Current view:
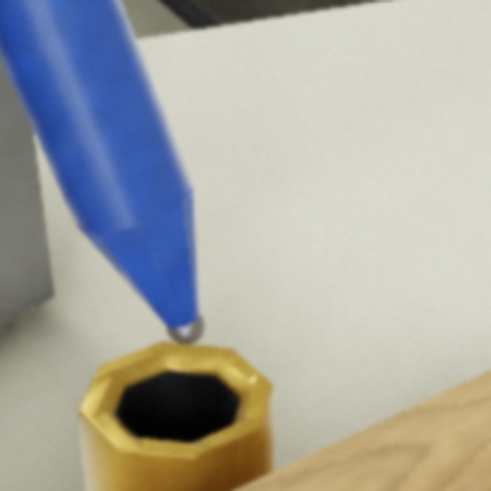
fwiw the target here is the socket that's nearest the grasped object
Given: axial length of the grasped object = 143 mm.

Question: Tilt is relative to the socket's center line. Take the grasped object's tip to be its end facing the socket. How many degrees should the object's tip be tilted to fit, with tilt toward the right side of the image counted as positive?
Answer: -17°
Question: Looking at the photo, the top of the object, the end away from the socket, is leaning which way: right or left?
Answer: left
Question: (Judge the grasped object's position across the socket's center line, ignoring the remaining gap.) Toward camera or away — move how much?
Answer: 3.3 mm toward the camera.
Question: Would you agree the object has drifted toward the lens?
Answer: No
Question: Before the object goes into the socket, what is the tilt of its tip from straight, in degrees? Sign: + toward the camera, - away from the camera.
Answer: +8°
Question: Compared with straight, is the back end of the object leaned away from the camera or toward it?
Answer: Away from the camera
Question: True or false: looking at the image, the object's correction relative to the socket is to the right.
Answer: False
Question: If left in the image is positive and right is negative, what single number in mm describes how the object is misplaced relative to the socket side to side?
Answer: -1.6 mm
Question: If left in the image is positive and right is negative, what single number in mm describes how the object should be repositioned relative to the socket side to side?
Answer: +1.6 mm
